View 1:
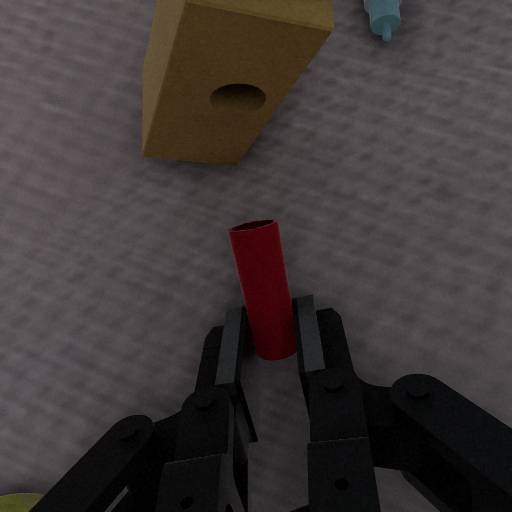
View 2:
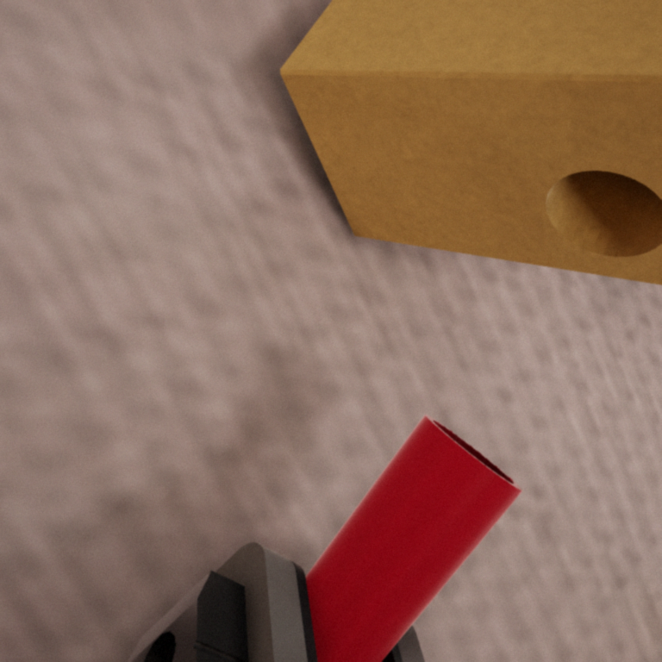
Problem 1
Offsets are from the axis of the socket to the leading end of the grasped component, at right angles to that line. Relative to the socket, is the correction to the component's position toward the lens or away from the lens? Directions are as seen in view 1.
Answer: Toward the lens
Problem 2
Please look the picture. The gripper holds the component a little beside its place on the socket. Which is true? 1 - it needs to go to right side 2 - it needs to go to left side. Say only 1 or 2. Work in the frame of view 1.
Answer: 2
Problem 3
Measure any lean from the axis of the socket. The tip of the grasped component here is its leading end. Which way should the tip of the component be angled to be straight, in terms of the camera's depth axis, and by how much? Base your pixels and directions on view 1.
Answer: Away from the camera, 26°
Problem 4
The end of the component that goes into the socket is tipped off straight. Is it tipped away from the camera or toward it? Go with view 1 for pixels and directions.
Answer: toward
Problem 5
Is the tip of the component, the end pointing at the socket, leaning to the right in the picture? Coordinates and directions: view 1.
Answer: No
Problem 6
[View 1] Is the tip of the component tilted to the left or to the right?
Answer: The tip is tilted to the left.
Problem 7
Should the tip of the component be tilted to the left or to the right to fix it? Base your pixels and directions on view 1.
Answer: The tip should be tilted to the right.
